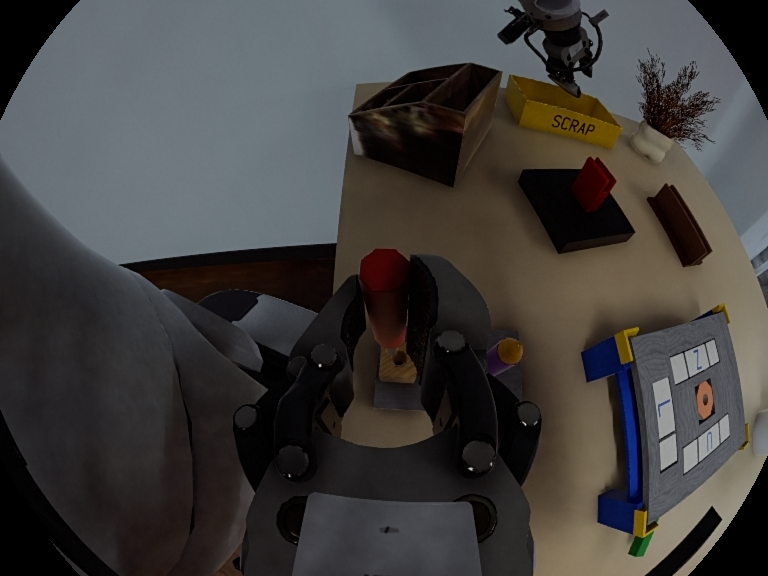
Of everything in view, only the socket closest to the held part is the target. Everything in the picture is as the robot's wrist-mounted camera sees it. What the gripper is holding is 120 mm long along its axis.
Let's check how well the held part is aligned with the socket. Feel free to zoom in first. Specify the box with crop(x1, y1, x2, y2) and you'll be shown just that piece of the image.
crop(360, 300, 460, 400)
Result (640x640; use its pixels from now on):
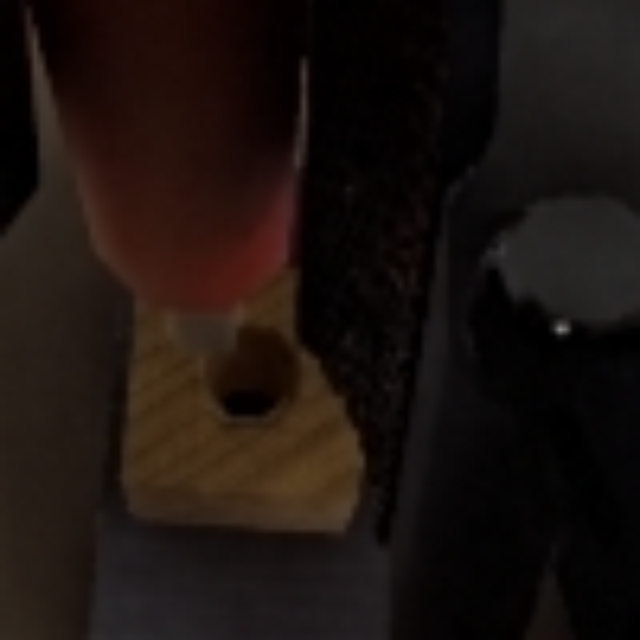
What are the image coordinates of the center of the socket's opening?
(247, 376)
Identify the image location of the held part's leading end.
(203, 322)
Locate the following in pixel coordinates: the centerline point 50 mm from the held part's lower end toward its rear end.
(191, 189)
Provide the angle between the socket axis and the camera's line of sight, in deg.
12°
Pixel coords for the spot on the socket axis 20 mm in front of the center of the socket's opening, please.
(249, 341)
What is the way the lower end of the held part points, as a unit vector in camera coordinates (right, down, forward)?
[0.05, 0.44, 0.90]
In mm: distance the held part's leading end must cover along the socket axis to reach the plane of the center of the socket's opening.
Hard to tell from nearly end-on: roughly 6 to 30 mm. A side view would settle it.
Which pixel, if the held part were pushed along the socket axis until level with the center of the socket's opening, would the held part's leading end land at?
(206, 365)
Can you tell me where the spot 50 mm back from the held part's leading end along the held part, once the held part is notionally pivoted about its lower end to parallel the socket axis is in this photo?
(193, 189)
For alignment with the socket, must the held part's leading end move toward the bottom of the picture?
Yes
